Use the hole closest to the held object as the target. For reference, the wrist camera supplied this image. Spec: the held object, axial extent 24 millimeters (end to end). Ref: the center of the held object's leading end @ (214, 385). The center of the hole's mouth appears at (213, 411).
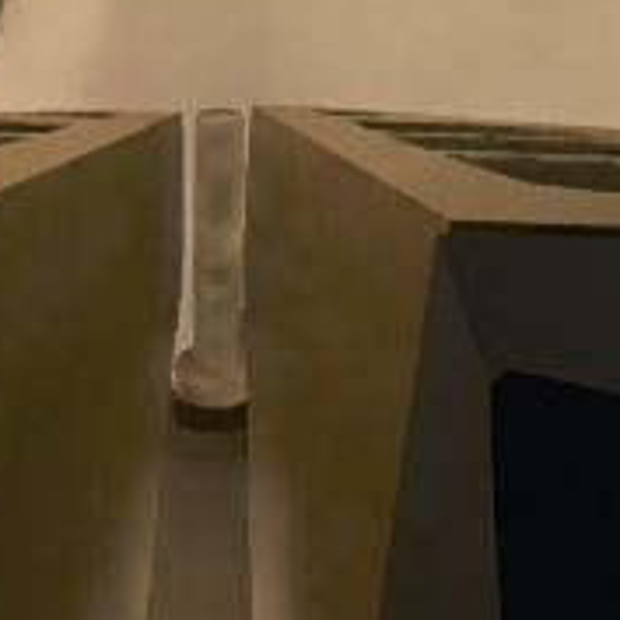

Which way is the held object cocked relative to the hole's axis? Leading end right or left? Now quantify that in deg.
0 deg
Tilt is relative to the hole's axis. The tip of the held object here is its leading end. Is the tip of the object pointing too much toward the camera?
No
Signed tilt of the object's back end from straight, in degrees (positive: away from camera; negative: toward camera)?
-8°
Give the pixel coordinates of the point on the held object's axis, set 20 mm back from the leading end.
(219, 158)
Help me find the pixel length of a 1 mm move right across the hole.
12.2
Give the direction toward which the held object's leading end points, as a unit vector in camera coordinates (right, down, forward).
[-0.02, 0.90, 0.43]
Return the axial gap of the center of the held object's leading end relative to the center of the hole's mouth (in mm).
2 mm
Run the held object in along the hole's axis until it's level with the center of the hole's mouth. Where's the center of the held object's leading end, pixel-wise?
(214, 407)
